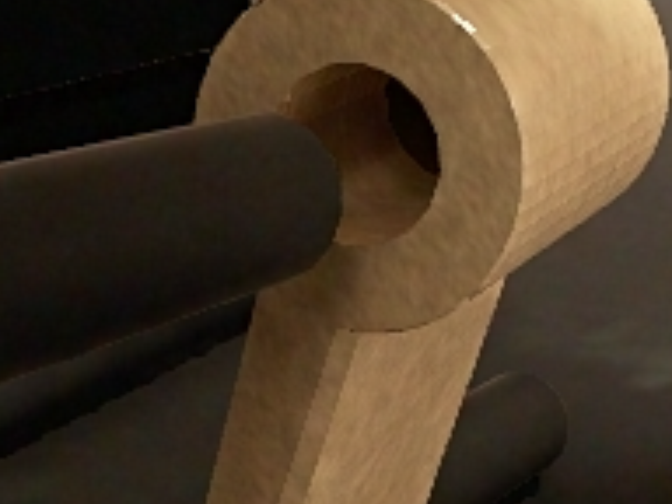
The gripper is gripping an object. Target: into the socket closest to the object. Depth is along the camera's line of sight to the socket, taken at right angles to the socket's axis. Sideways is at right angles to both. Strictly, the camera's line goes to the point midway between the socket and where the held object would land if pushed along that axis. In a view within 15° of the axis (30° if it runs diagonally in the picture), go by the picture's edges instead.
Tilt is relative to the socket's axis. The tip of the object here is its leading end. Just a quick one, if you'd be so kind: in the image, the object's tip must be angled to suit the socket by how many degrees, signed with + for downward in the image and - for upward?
-5°

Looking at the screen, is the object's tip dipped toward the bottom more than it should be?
Yes

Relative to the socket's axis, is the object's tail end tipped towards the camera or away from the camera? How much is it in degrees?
towards, 3 degrees
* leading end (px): (275, 194)
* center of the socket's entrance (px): (353, 154)
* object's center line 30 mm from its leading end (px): (84, 248)
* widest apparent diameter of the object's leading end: 164 px
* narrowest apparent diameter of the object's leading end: 145 px
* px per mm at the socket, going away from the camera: 10.6
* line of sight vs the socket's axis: 27 degrees
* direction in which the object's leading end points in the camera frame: [0.36, 0.01, 0.93]
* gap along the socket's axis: 14.6 mm
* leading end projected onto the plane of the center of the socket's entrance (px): (350, 157)
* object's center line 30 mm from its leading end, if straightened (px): (79, 290)
